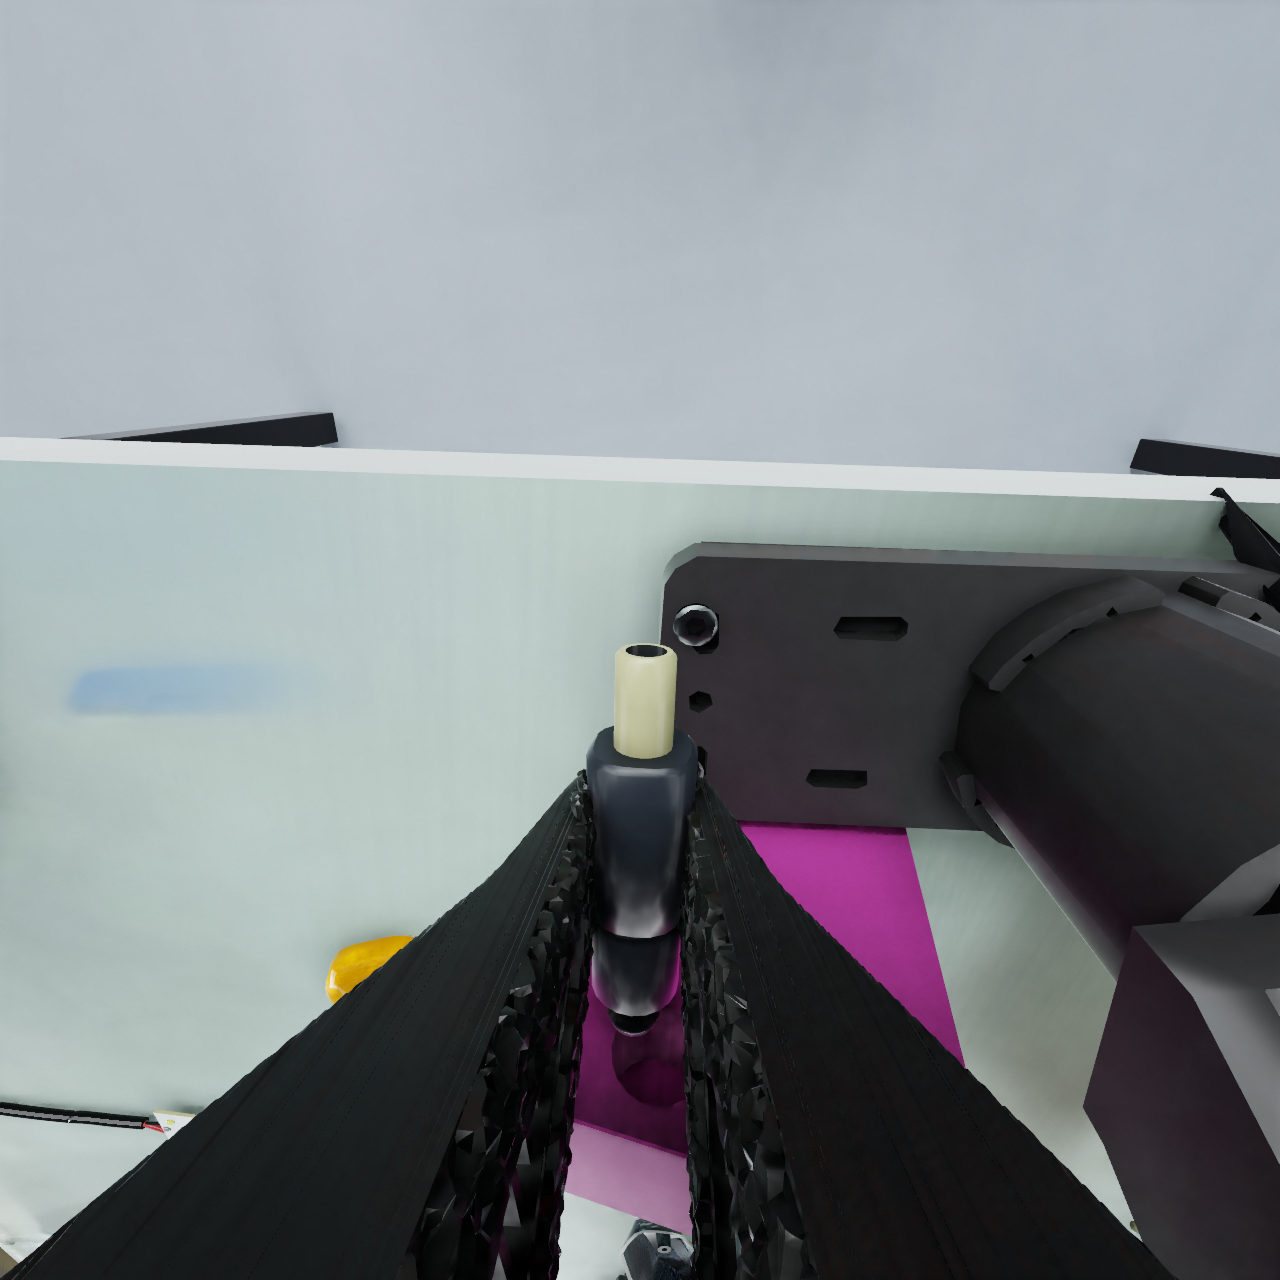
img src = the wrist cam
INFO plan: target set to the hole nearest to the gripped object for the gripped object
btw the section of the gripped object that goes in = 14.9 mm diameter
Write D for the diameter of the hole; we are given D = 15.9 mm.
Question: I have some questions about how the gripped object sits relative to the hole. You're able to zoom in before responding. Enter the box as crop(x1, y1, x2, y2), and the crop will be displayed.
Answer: crop(410, 640, 920, 1150)
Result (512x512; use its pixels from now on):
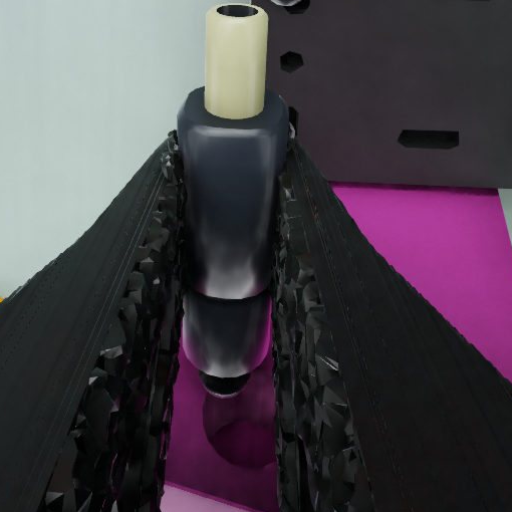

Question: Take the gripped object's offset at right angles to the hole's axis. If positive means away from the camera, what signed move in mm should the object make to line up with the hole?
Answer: -4.0 mm

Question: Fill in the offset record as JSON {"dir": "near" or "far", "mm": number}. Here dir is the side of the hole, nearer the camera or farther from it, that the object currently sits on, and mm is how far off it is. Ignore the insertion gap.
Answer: {"dir": "far", "mm": 4.0}

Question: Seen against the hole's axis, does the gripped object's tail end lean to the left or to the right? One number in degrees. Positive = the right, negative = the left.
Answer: -1

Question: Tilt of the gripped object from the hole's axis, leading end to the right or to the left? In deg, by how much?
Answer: right, 1 degree

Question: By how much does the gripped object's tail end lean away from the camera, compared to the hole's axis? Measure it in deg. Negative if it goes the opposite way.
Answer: 9

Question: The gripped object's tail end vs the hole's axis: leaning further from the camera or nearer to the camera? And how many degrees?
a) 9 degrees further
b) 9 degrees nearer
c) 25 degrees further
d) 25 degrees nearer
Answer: a
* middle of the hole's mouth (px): (248, 414)
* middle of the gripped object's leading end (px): (224, 377)
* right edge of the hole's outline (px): (296, 419)
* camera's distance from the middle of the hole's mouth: 12.1 cm
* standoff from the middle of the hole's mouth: 2.7 mm
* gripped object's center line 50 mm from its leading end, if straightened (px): (237, 152)
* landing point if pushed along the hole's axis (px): (223, 386)
